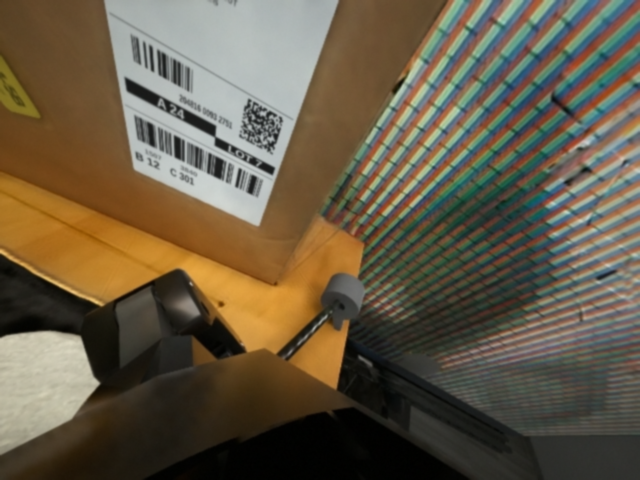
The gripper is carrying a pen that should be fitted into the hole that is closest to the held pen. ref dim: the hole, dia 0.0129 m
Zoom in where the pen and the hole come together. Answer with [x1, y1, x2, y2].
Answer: [260, 260, 360, 360]
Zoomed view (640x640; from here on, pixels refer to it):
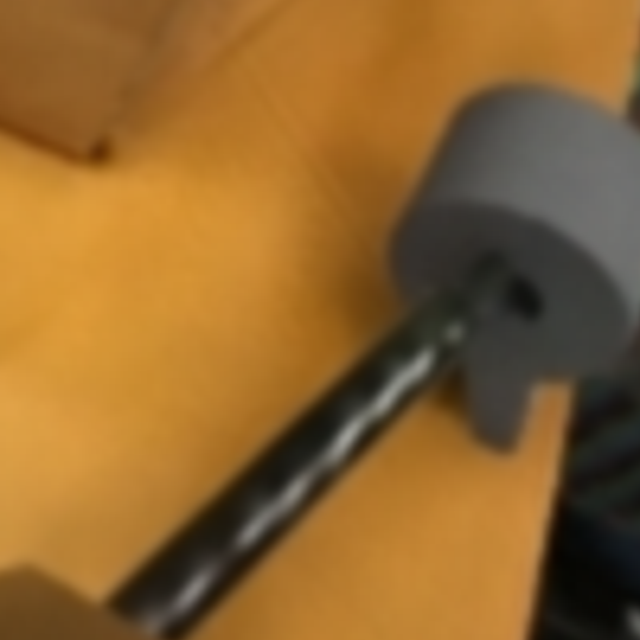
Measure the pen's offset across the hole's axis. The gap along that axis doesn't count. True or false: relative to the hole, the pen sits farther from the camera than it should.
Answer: False
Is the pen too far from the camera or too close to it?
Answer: Too close to the camera, by 8 mm.
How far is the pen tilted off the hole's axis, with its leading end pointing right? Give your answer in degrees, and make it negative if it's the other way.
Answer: 17
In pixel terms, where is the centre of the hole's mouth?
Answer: (505, 295)
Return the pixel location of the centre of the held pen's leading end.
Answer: (499, 267)
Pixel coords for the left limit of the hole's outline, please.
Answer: (468, 278)
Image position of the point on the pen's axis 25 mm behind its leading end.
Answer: (406, 359)
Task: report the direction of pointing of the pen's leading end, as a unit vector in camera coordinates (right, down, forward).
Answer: [0.61, -0.32, 0.72]
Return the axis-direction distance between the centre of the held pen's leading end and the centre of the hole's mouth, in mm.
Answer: 2
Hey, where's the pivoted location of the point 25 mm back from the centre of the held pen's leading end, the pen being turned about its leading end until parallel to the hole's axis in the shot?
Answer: (446, 395)
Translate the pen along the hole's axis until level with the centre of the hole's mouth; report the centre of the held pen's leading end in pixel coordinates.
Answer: (502, 260)
